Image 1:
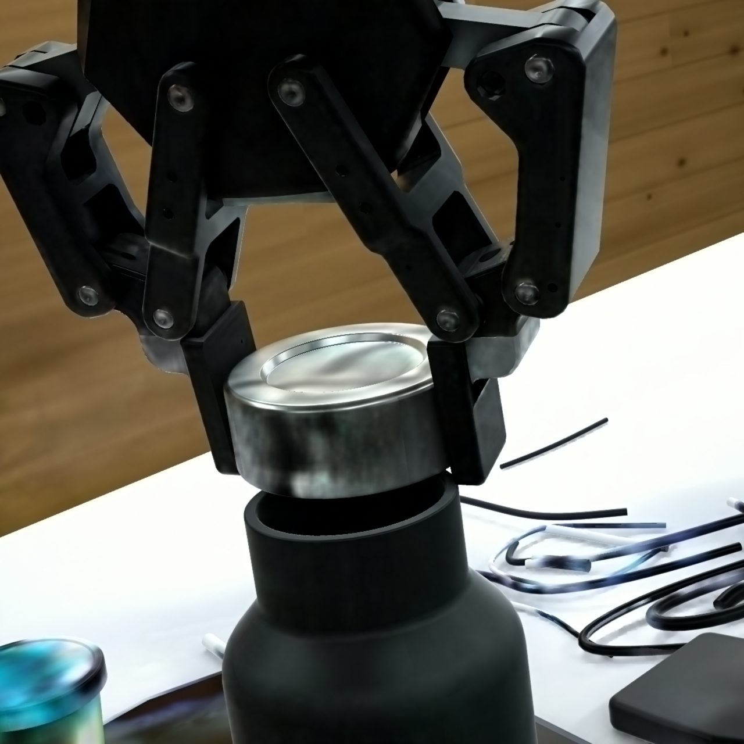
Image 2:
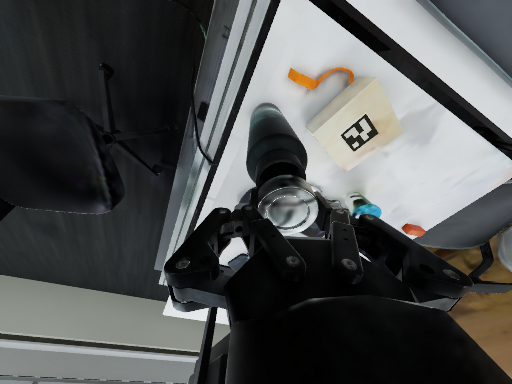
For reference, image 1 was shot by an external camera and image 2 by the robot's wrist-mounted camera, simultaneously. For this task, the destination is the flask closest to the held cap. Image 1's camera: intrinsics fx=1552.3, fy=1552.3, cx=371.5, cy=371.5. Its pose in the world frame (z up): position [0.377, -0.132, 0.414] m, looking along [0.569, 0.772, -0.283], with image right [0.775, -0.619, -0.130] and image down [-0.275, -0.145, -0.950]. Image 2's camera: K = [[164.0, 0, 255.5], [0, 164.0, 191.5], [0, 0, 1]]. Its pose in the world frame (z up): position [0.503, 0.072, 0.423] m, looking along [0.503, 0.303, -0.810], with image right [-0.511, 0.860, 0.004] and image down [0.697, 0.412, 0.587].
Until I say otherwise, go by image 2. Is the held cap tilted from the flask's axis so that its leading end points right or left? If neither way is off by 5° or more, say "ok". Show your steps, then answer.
Leading end at (284, 199)
20 mm back along its center line: (287, 212)
If it were straight, that would be at (287, 213)
The difference has a component of 0.0 px left
At about 1.12 px/mm, that's 0.0 / 1.12 = 0.0 mm
Its back end leans asin(0.0 / 20) = 0° that way
=> ok
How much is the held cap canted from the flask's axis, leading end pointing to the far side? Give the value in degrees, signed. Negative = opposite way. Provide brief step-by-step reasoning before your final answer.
If it were straight, the held cap would be seen about 40° from end-on
It's seen about 37° from end-on
Its back end leans 40 - 37 = 3° to the near side, so its leading end points to the far side
=> 3
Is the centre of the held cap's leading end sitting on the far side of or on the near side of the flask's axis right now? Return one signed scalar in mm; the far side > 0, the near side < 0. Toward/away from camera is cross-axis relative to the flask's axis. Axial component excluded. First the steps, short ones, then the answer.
Image 2: leading end at (284, 199), flask at (280, 182)
Image 1: leading end at (356, 448), flask at (350, 496)
Let g be the gap along the axis, d the offset away from image 2's camera, and s the offset to the right in image 2
s ≈ -0.4 mm
In image 2 it looks 17.6 mm out along the axis: 0.55 g + 0.83 d = 17.6
In image 1 it looks 10.9 mm out along the axis: 0.93 g + 0.35 d + 0.05 s = 10.9
Solving: g = 5.0 mm, d = 17.9 mm
=> 17.9
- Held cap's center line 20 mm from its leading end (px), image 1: (344, 368)
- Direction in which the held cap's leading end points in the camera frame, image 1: [0.13, 0.93, 0.33]
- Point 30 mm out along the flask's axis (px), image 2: (285, 202)
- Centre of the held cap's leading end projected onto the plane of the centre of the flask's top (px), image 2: (283, 196)
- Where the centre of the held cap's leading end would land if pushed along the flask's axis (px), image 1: (359, 468)
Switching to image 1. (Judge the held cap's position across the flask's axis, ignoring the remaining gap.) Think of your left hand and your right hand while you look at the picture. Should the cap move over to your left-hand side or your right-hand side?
It should move over to the left-hand side.
